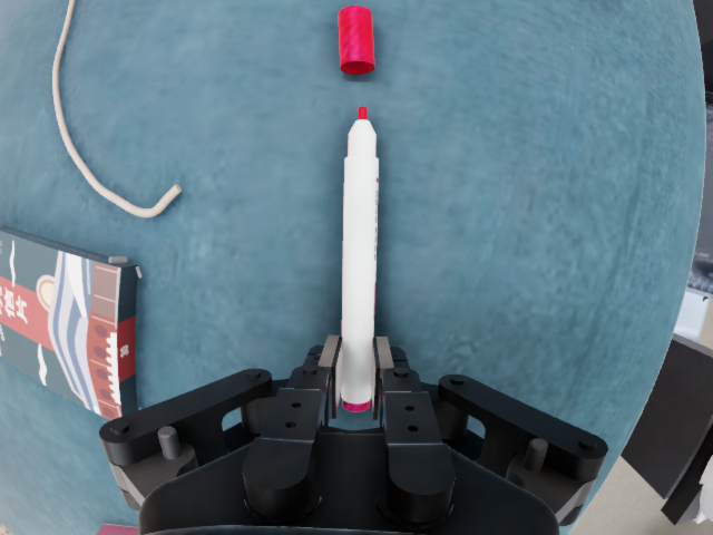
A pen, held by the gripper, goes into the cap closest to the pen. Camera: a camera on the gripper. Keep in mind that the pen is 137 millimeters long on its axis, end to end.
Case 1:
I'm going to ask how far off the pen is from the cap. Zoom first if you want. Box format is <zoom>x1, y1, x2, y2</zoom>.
<zoom>290, 20, 420, 150</zoom>
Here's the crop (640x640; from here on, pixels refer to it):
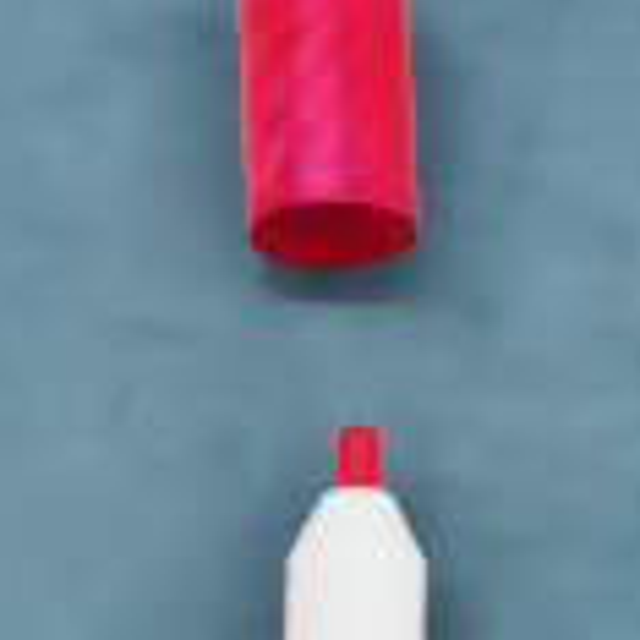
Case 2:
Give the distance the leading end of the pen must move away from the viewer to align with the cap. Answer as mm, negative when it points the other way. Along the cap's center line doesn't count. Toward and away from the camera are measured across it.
0.2
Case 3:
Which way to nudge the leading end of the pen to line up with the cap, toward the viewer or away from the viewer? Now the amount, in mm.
0.2 mm away
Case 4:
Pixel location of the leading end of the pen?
[359, 424]
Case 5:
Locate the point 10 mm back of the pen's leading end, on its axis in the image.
[357, 528]
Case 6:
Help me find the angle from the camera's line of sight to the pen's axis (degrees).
70
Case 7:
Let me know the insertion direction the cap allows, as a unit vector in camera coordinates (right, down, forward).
[-0.04, -0.99, -0.14]
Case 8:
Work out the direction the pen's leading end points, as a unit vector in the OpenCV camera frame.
[0.02, -0.99, -0.11]
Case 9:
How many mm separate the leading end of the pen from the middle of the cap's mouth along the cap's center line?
19.2 mm
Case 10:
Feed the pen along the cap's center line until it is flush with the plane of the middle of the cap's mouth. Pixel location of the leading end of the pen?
[350, 235]
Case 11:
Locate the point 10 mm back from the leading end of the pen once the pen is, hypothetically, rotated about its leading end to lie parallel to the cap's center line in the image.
[363, 529]
